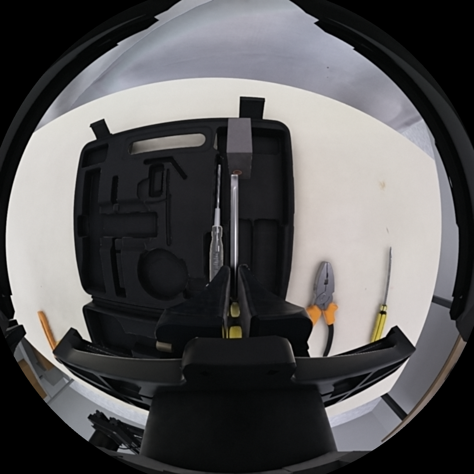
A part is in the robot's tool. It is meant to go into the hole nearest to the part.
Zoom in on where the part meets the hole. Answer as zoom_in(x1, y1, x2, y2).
zoom_in(180, 130, 280, 230)
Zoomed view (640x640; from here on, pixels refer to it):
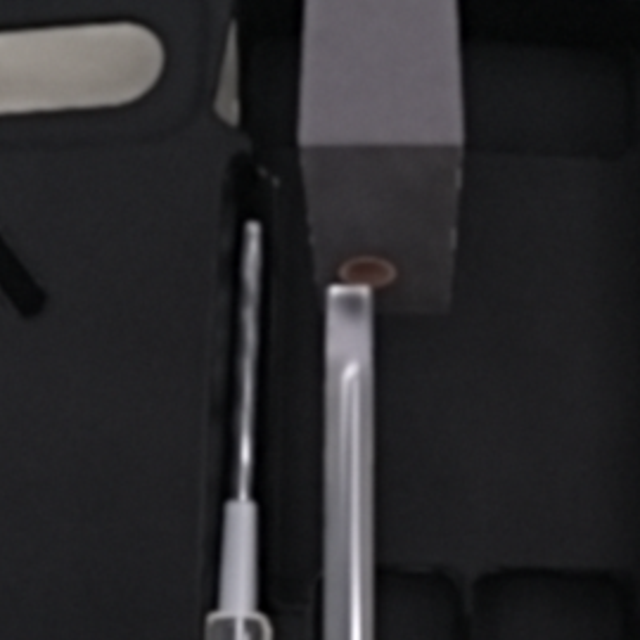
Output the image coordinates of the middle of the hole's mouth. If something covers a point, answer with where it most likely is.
[367, 272]
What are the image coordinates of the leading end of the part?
[349, 289]
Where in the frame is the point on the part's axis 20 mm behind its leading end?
[348, 456]
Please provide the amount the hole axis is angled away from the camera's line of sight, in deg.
57°
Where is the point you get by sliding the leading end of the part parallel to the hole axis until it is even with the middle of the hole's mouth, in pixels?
[350, 256]
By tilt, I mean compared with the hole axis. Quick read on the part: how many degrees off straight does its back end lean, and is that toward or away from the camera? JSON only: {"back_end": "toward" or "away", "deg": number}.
{"back_end": "away", "deg": 10}
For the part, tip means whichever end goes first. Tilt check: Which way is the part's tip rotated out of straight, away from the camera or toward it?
The tip is rotated 10° toward the camera.
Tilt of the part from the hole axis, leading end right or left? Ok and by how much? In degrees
0°
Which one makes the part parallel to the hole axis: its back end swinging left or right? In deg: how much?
0°
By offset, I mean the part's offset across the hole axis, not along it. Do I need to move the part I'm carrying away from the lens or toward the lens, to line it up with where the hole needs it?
I need to move it away from the lens.
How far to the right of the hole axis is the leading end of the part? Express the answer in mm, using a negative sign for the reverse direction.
-2.1
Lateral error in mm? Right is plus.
-2.1 mm
